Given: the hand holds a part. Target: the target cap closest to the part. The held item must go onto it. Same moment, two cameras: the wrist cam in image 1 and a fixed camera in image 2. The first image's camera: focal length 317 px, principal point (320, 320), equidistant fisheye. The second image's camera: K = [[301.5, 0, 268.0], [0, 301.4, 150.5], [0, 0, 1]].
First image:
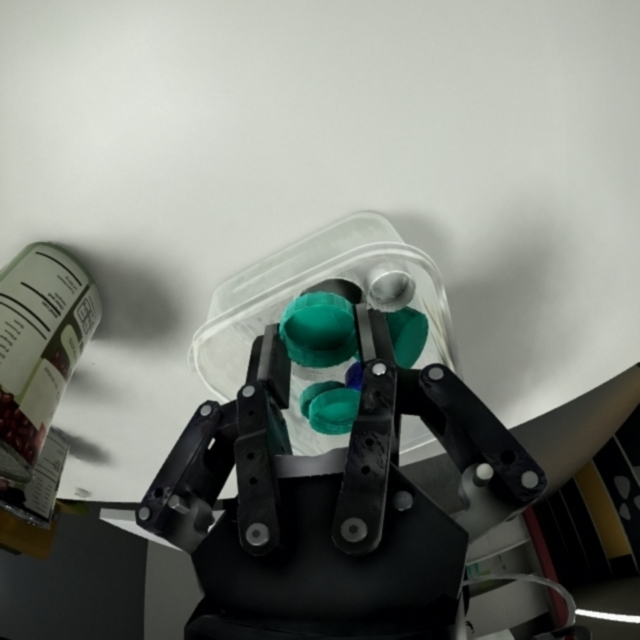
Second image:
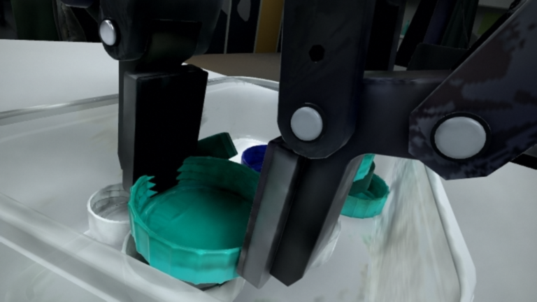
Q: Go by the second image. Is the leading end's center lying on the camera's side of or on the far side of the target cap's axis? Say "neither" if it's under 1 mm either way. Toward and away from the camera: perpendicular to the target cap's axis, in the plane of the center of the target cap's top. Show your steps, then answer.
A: The second image: leading end at (206, 227), target cap at (191, 240)
The first image: leading end at (320, 323), target cap at (331, 309)
Let g be the gap along the axis, d the offset away from the second image's camera, and s the offset to the right in the second image
s ≈ 4.1 mm
In the second image it looks 3.9 mm out along the axis: 0.76 g + 0.66 d - 0.02 s = 3.9
In the first image it looks -7.2 mm across the axis (right is positive): 0.7 d - 0.71 s = -7.2
Solving: g = 10.6 mm, d = -6.1 mm
Answer: Camera's side
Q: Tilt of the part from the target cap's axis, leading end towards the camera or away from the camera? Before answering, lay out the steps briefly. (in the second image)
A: Leading end at (206, 227)
10 mm back along its center line: (210, 200)
If it were straight, that would be at (209, 198)
The difference has a component of 2.0 px towards the camera
At about 2.01 px/mm, that's 2.0 / 2.01 = 1.0 mm
Its back end leans asin(1.0 / 10) = 6° that way, so its leading end points away from the camera
Answer: Away
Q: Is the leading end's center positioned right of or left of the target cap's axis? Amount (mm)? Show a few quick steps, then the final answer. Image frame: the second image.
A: Leading end at (206, 227), target cap at (191, 240)
Gap along the axis ≈ 10.5 mm
Pushed straight on, it lands at (203, 254)
Its miss has a component of 13.3 px right
Scale that way ≈ 3.26 px/mm
Offset = 13.3 / 3.26 = 4.1 mm
Answer: Right, 4.1 mm
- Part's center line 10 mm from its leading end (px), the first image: (320, 336)
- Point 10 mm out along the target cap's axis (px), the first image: (334, 321)
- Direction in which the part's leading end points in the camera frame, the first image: [-0.01, -0.63, 0.77]
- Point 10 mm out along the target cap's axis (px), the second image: (193, 215)
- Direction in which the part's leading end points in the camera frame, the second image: [-0.22, 0.85, 0.47]
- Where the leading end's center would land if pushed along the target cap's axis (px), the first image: (318, 310)
